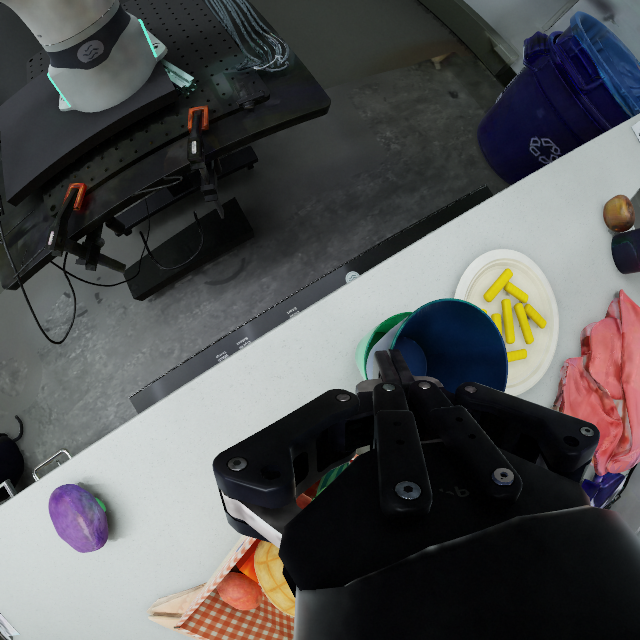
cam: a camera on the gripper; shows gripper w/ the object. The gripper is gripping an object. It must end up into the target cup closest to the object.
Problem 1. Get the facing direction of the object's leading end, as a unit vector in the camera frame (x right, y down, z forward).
[-0.15, 0.11, 0.98]
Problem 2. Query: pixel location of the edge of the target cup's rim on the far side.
(451,370)
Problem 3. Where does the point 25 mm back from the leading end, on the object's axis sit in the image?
(411,368)
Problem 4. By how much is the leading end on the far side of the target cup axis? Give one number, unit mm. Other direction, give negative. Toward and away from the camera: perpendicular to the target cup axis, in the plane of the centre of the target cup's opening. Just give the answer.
-11.9
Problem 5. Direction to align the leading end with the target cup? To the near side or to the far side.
Far side
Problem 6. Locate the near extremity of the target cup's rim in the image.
(367,351)
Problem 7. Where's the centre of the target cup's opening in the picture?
(411,361)
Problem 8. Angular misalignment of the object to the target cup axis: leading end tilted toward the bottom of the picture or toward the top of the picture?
Down
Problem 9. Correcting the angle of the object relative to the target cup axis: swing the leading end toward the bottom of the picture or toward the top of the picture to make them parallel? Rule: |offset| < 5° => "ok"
ok
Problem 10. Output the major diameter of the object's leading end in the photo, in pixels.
67
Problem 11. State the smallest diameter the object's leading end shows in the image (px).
61
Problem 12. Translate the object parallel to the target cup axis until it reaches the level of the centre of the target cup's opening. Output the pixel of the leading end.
(396,366)
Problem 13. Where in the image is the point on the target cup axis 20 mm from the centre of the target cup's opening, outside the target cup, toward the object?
(422,363)
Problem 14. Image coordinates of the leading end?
(397,367)
